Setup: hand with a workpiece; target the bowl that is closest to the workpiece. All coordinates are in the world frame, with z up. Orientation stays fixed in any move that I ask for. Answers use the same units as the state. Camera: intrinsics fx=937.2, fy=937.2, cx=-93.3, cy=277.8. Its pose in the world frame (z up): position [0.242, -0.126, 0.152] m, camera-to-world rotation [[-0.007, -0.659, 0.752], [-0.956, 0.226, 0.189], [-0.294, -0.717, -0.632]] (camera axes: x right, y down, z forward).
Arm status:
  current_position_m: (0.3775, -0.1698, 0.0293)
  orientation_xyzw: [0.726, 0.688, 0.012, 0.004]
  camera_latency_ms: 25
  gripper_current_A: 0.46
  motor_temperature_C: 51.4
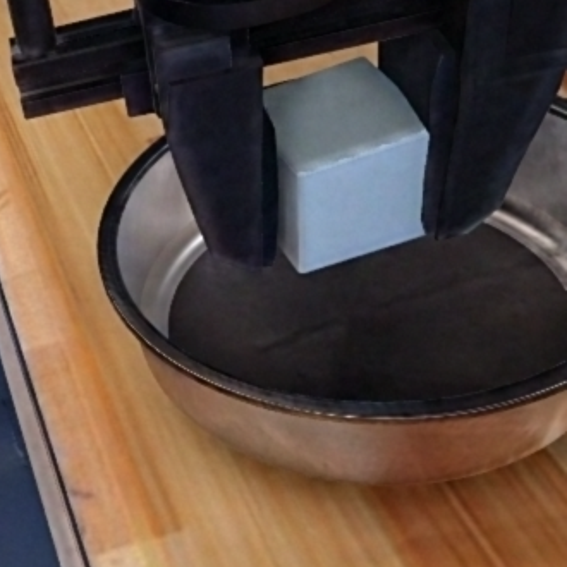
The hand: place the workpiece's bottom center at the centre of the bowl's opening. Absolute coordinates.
(0.3779, -0.1746, 0.0281)
